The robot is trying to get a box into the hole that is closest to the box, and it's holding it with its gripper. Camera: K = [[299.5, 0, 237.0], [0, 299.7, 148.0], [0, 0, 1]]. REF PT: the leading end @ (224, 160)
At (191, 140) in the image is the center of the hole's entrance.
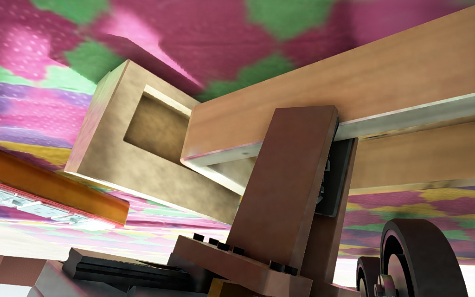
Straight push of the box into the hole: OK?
No. Swing the box's back end 7° toward the bottom of the picture and 14° to the near side, pivoting on its leading end. Shift the box 15.1 mm toward the top of the picture and 18.2 mm to the near side. Then guide it straight in.

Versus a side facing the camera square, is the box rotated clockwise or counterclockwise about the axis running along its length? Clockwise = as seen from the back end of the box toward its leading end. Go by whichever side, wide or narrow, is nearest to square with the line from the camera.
clockwise
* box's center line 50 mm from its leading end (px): (289, 147)
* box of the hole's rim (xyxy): [122, 84, 242, 186]
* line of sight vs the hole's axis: 31°
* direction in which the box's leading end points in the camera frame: [-0.79, 0.17, 0.59]
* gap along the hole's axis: 12.8 mm
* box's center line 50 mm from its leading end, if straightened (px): (278, 160)
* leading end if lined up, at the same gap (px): (201, 139)
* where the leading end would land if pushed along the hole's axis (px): (214, 160)
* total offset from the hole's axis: 23.7 mm
